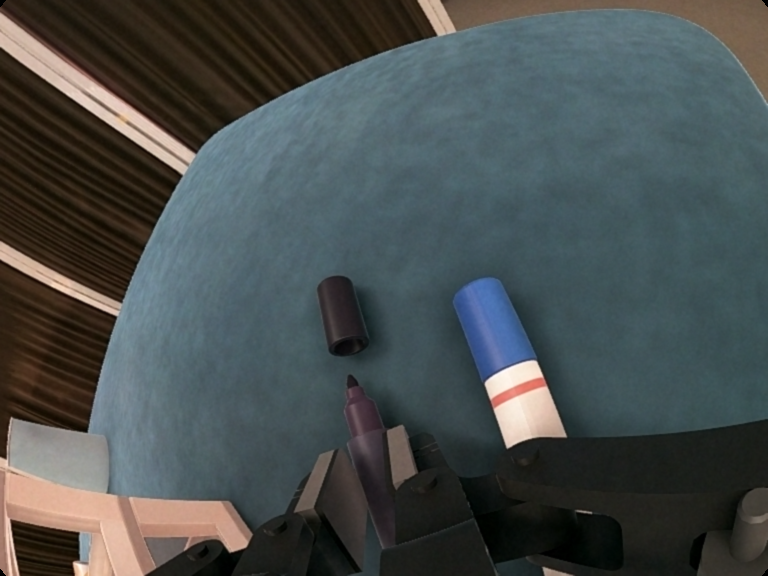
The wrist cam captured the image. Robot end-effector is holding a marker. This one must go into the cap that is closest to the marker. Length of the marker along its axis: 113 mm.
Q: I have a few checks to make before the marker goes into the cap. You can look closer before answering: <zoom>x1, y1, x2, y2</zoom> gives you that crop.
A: <zoom>280, 310, 450, 480</zoom>
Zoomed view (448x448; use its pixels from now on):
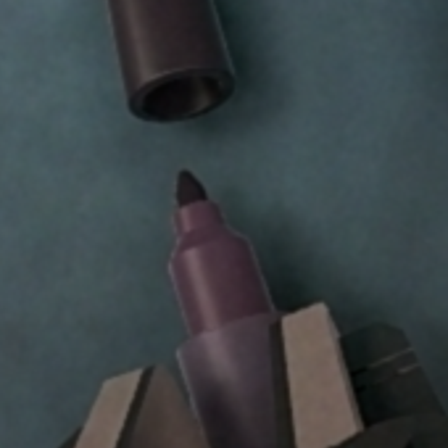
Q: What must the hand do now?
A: Tilt the marker's rear end 2.8° to the left and 2.1° away from the viewer, pivoting on its leading end. Move the marker 2.7 mm to the right and 3.3 mm away from the viewer. Then push it straight in.
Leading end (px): (183, 171)
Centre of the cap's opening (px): (182, 97)
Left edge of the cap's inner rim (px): (143, 107)
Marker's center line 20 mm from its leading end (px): (223, 297)
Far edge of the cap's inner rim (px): (186, 114)
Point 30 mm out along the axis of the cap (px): (230, 279)
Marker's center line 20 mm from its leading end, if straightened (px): (216, 300)
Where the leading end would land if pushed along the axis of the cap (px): (163, 92)
